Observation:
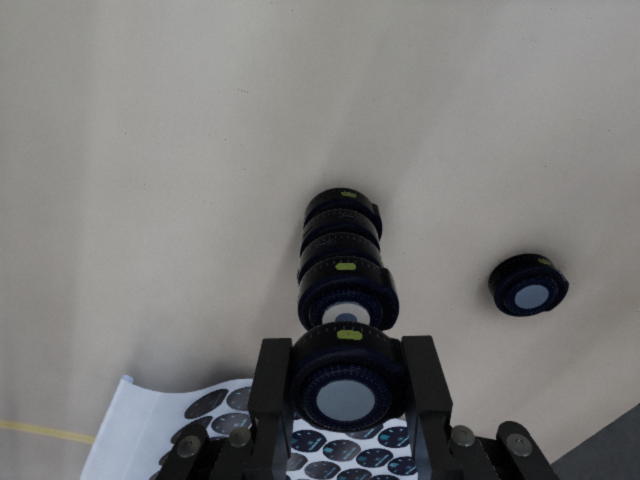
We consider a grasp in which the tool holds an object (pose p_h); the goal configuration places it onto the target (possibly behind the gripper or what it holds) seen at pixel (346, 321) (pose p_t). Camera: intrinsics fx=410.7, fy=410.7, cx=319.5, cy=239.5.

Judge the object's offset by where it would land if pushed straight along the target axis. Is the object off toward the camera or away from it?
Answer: toward

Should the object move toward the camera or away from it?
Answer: away

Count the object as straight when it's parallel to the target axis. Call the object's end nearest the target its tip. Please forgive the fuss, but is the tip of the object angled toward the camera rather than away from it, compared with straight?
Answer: No

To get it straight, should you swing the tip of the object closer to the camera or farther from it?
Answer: closer
